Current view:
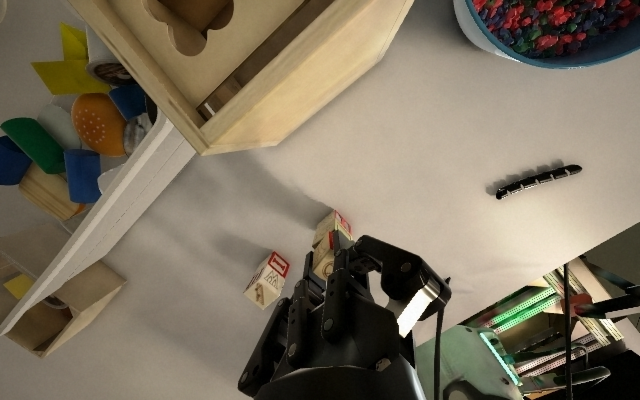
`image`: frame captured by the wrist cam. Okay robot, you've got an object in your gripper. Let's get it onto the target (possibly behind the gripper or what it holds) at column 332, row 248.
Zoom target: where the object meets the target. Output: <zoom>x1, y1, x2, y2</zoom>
<zoom>280, 200, 380, 300</zoom>
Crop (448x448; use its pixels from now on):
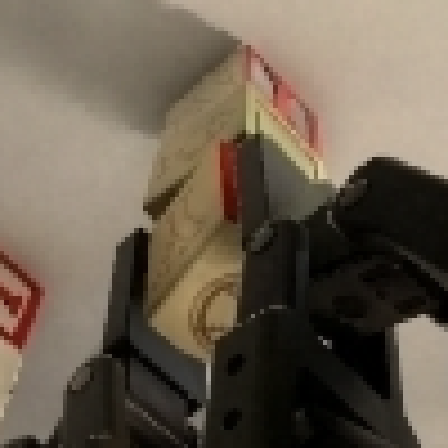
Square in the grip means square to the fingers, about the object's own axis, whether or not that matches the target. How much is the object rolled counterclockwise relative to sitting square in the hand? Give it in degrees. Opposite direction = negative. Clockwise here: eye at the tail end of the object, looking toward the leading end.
14
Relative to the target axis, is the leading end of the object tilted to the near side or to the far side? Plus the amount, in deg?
3 degrees to the near side
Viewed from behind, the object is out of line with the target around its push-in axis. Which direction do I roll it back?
Clockwise
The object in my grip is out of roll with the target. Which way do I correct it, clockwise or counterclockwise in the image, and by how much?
Clockwise, by 15°.
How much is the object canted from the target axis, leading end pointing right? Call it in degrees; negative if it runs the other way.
-4
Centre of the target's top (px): [235, 216]
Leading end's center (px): [236, 220]
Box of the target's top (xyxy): [139, 128, 333, 299]
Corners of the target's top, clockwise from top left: [139, 209], [245, 128], [333, 223], [227, 299]
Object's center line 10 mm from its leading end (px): [239, 246]
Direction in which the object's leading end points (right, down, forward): [0.01, -0.34, 0.94]
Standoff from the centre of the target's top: 2 mm
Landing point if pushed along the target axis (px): [237, 214]
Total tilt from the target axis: 5 degrees
